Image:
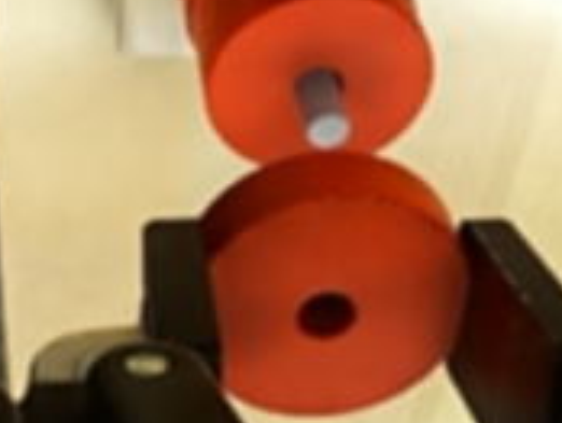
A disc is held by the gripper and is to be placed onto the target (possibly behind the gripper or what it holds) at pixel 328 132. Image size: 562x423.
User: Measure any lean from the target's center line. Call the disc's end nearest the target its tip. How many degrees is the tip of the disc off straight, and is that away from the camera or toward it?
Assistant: 10°, away from the camera
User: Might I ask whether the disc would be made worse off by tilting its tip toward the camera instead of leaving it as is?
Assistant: No
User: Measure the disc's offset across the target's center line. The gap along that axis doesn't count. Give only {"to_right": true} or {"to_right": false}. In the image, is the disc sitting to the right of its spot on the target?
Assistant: {"to_right": false}
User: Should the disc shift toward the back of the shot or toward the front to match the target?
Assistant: Toward the back
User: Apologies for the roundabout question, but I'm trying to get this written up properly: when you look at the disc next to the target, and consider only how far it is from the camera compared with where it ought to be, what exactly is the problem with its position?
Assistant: It's too close to the camera
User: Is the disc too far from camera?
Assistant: No
